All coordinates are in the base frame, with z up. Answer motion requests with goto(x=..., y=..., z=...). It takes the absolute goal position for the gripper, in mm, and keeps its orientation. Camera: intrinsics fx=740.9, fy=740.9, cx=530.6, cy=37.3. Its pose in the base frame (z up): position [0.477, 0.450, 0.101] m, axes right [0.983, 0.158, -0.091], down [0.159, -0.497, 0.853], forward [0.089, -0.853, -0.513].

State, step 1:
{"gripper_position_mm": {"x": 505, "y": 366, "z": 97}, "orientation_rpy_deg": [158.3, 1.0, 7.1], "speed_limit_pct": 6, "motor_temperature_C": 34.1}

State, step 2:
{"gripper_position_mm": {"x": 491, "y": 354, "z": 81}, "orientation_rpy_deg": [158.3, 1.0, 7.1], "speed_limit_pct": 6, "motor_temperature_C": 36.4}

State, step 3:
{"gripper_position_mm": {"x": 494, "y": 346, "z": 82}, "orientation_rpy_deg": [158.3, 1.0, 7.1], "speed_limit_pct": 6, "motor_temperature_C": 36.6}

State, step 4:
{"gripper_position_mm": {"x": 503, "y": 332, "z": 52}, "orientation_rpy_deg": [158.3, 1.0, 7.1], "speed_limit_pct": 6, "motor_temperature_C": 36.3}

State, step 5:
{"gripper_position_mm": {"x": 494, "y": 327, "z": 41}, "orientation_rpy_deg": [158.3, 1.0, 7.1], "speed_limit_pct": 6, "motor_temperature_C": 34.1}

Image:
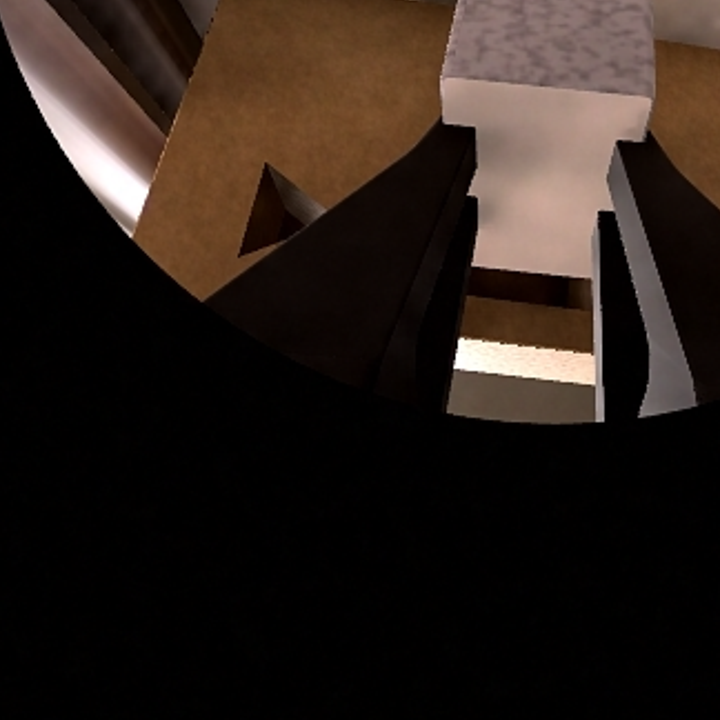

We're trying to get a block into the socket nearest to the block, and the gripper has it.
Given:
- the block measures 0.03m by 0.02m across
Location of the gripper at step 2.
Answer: {"x": 491, "y": 354, "z": 81}
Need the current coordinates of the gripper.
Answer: {"x": 494, "y": 327, "z": 41}
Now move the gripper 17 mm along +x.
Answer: goto(x=511, y=327, z=41)
